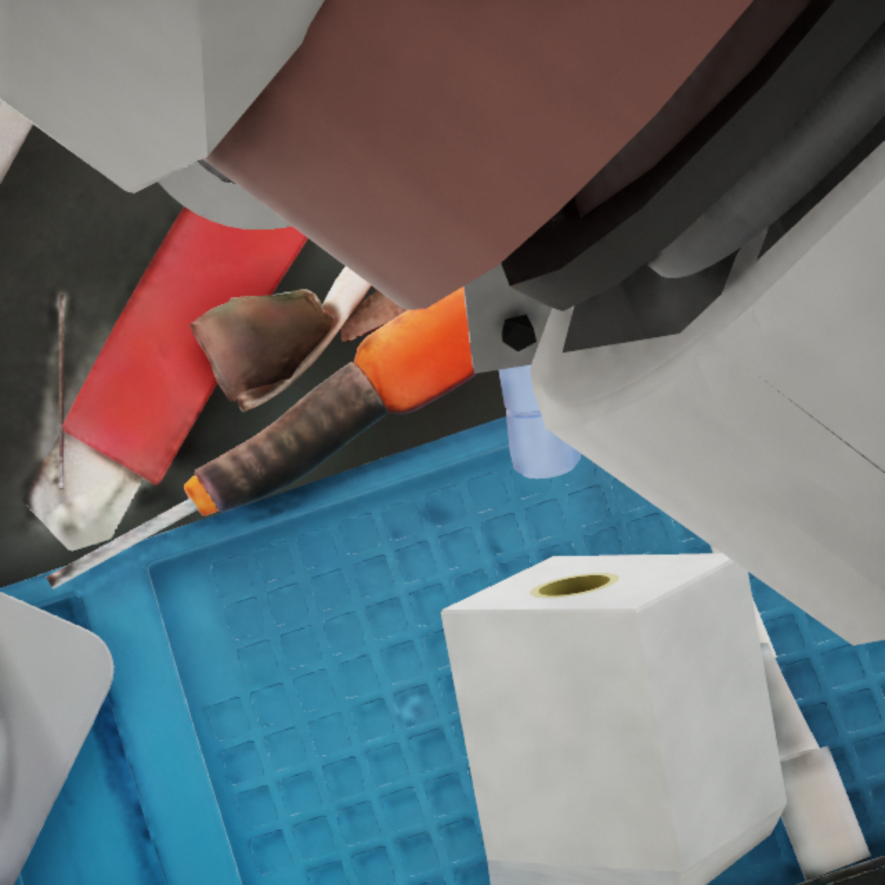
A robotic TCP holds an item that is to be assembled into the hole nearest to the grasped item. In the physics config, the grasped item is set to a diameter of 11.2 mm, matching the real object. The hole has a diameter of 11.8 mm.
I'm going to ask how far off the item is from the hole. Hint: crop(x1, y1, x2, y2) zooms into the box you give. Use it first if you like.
crop(420, 390, 680, 650)
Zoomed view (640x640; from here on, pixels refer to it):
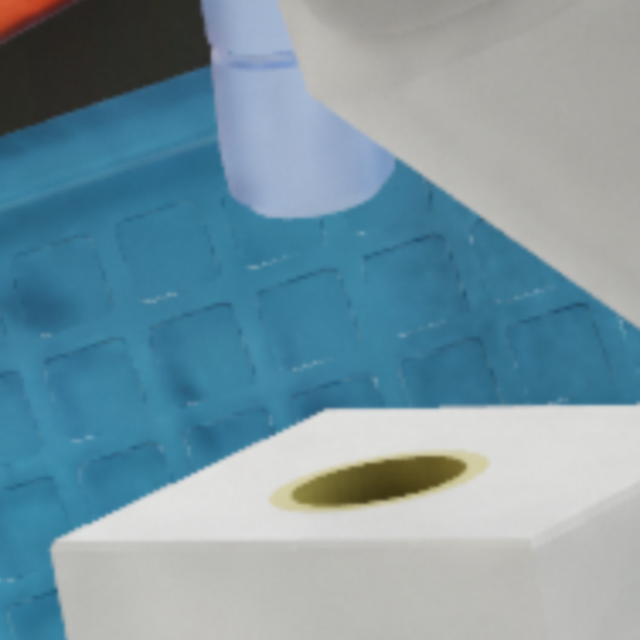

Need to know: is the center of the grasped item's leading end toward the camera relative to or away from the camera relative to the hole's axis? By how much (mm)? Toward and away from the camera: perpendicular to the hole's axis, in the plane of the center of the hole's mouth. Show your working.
Leading end at (315, 195), hole at (379, 480)
Gap along the axis ≈ 20.2 mm
Pushed straight in, it lands at (368, 494)
Its miss has a component of 11.2 px toward the camera
Scale that way ≈ 3.4 px/mm
Offset = 11.2 / 3.4 = 3.3 mm
Answer: Toward, 3.3 mm

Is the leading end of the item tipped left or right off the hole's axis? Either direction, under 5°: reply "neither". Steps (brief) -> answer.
Leading end at (315, 195)
10 mm back along its center line: (291, 50)
If it were straight, that would be at (288, 46)
The difference has a component of 2.1 px right
At about 15.49 px/mm, that's 2.1 / 15.49 = 0.1 mm
Its back end leans asin(0.1 / 10) = 1° that way, so its leading end points left
Answer: neither

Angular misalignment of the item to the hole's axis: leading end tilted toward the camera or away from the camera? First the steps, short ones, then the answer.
If it were straight, the item would be seen about 79° from end-on
It's seen about 72° from end-on
Its back end leans 79 - 72 = 7° toward the camera, so its leading end points away from the camera
Answer: Away

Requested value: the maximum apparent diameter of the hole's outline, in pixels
179 px

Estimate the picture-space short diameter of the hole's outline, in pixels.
40 px

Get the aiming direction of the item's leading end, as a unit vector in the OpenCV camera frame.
[0.17, 0.94, 0.30]

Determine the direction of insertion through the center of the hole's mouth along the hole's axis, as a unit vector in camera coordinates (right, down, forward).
[0.18, 0.97, 0.17]
